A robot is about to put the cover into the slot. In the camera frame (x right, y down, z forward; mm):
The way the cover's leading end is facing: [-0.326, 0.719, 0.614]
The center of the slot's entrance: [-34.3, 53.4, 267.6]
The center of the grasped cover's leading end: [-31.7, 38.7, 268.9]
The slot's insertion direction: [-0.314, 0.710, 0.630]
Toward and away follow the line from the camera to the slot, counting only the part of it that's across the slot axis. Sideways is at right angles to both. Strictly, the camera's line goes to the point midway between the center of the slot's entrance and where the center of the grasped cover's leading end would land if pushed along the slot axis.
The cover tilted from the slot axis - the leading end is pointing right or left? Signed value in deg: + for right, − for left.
-1

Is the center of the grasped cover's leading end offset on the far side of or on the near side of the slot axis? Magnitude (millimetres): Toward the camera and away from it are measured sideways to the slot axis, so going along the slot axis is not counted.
Far side, 10.4 mm

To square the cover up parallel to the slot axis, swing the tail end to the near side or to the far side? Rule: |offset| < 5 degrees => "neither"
neither
